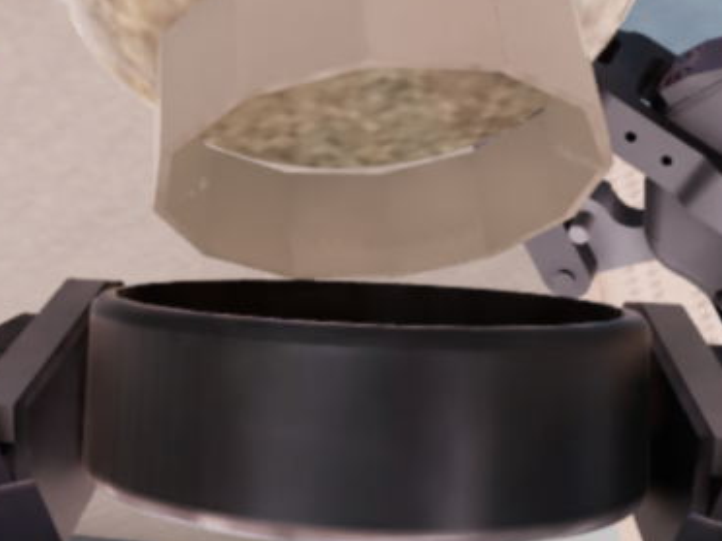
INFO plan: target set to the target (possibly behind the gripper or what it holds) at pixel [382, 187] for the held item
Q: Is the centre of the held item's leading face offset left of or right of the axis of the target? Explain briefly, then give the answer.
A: Leading end at [368, 298], target at [382, 187]
Gap along the axis ≈ 15.0 mm
Pushed straight on, it lands at [357, 188]
Its miss has a component of 25.3 px left
Scale that way ≈ 7.86 px/mm
Offset = 25.3 / 7.86 = 3.2 mm
So: left
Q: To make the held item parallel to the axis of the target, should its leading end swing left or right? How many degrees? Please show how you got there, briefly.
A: Leading end at [368, 298]
20 mm back along its center line: [362, 469]
If it were straight, that would be at [384, 467]
The difference has a component of 23.5 px left
At about 8.71 px/mm, that's 23.5 / 8.71 = 2.7 mm
Its tail end leans asin(2.7 / 20) = 8° that way, so its leading end points right
So: 8° left
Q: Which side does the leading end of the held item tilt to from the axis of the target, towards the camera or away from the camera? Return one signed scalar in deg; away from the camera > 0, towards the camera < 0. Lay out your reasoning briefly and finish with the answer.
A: If it were straight, the held item would be seen about 68° from end-on
It's seen about 95° from end-on
Its tail end leans 95 - 68 = 27° away from the camera, so its leading end points towards the camera
So: -27
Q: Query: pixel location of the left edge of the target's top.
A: [154, 210]
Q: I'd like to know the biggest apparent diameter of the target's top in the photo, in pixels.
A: 461
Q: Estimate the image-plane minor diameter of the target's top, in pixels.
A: 218
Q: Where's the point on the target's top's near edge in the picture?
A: [371, 59]
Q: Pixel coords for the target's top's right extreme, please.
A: [614, 164]
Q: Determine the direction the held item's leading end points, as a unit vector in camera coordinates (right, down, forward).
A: [0.04, -0.99, 0.10]
